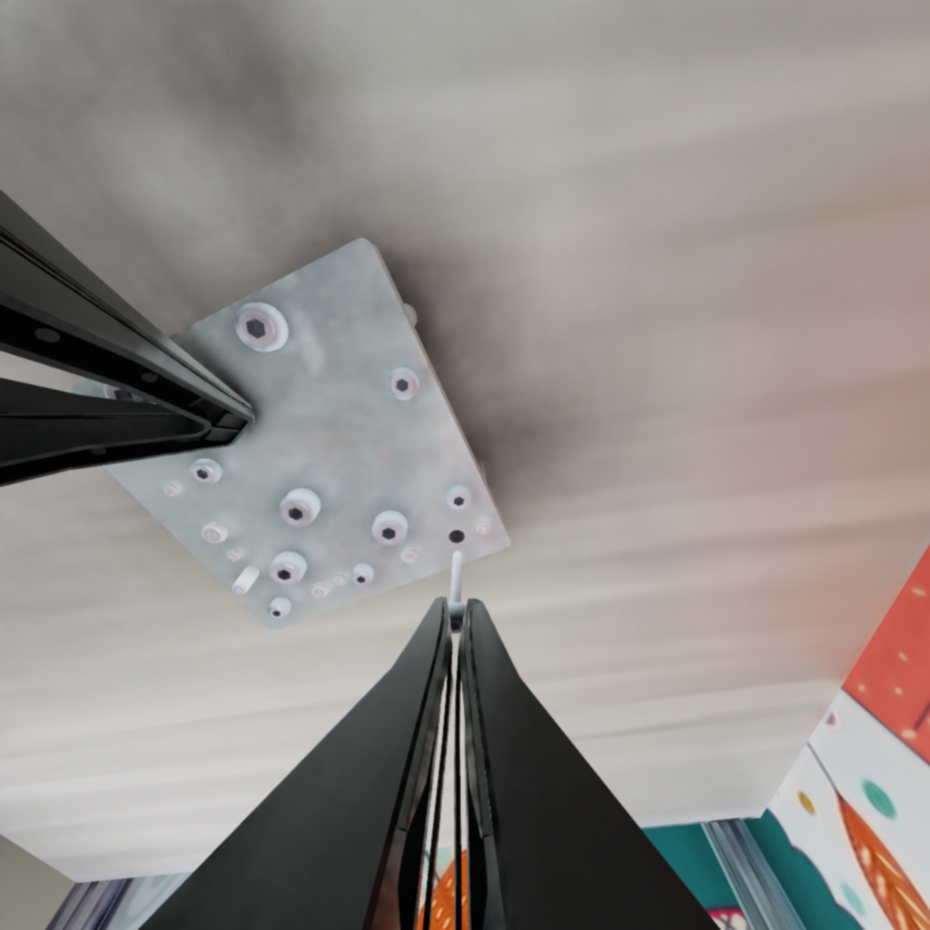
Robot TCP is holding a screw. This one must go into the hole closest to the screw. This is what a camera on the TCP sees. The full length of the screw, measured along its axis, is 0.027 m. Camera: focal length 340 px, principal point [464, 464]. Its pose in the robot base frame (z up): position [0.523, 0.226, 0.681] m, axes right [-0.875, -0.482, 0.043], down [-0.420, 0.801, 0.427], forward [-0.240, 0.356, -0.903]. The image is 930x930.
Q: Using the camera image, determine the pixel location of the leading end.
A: [457, 553]
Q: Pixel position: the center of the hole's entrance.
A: [456, 536]
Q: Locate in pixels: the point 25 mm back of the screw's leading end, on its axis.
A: [454, 618]
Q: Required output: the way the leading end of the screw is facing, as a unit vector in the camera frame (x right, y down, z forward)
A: [0.01, -0.50, 0.87]
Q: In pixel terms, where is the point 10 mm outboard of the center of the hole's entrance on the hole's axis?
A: [457, 553]
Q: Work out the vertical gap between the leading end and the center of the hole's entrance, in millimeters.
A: 15.2 mm
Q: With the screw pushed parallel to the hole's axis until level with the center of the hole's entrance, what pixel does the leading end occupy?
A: [456, 527]
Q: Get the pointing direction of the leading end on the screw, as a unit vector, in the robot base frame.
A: [-0.01, -0.10, -1.00]
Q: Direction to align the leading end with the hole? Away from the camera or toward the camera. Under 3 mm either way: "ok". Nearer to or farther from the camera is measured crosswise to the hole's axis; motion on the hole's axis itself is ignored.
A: Away
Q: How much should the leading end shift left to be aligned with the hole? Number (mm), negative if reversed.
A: 0.2
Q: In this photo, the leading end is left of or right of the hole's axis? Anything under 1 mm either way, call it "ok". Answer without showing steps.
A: ok
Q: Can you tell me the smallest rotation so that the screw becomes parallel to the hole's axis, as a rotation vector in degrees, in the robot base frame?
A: [6, -1, 0]
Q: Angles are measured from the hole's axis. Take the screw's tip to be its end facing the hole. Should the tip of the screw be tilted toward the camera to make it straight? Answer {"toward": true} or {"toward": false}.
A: {"toward": false}
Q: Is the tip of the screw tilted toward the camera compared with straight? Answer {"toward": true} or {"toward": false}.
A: {"toward": true}
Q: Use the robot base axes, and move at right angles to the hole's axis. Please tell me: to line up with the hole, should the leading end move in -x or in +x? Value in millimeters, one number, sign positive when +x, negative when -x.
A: -2.0
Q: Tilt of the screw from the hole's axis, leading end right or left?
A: Right
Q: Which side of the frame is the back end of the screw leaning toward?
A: Left
